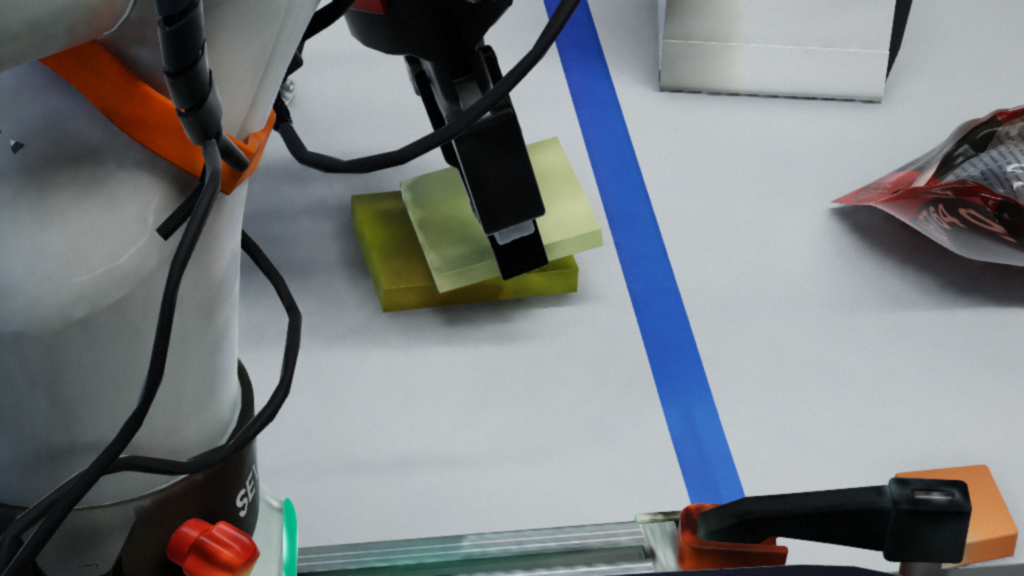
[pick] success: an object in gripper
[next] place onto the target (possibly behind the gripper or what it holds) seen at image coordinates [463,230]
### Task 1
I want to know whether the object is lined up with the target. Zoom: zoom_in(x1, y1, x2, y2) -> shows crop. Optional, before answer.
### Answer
zoom_in(200, 0, 750, 550)
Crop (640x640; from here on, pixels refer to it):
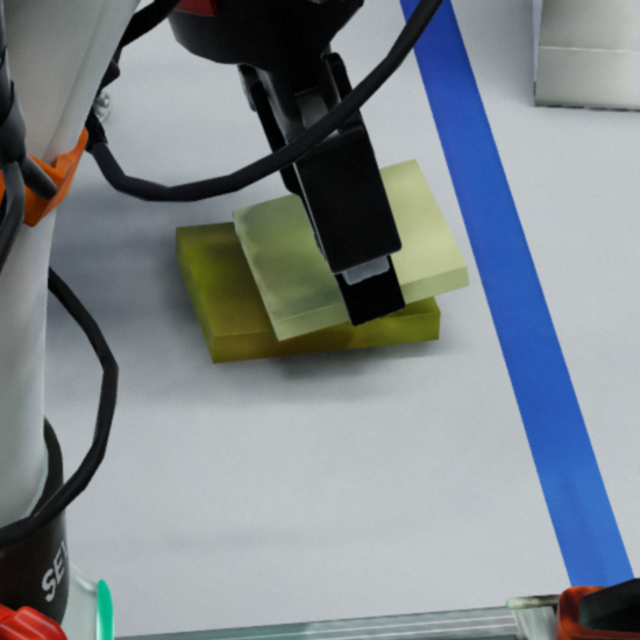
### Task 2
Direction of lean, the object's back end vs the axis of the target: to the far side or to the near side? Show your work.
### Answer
If it were straight, the object would be seen about 56° from end-on
It's seen about 53° from end-on
Its back end leans 56 - 53 = 3° to the near side, so its leading end points to the far side
Answer: Near side
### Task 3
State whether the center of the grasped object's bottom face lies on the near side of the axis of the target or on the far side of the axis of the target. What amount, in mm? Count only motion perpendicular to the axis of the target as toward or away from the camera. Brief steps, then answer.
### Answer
Leading end at [350, 257], target at [306, 268]
Gap along the axis ≈ 16.9 mm
Pushed straight on, it lands at [348, 293]
Its miss has a component of 22.9 px to the near side
Scale that way ≈ 1.44 px/mm
Offset = 22.9 / 1.44 = 15.9 mm
Answer: 15.9 mm to the near side
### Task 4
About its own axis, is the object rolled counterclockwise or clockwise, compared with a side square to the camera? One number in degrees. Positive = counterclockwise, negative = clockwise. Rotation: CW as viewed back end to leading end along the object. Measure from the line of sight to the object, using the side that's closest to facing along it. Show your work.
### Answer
Across its leading end, its midline runs from [256, 284] to [443, 231]
Square to the camera, that would run from [254, 276] to [446, 238]
So it's rolled about 7° counterclockwise
Answer: 7
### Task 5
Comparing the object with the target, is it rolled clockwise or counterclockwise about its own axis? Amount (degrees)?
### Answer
0°
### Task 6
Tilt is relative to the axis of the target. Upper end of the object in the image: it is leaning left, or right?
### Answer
left
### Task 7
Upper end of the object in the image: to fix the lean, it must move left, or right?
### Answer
right
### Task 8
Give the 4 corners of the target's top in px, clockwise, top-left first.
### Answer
[174, 226], [393, 205], [442, 312], [213, 336]
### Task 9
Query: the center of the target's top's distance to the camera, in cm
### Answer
128.7 cm
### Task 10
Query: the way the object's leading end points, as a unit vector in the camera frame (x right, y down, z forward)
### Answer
[0.16, 0.77, 0.62]
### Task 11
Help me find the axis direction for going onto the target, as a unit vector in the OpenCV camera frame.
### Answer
[-0.04, 0.81, 0.58]
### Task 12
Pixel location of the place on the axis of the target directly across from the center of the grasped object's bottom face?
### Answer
[307, 233]
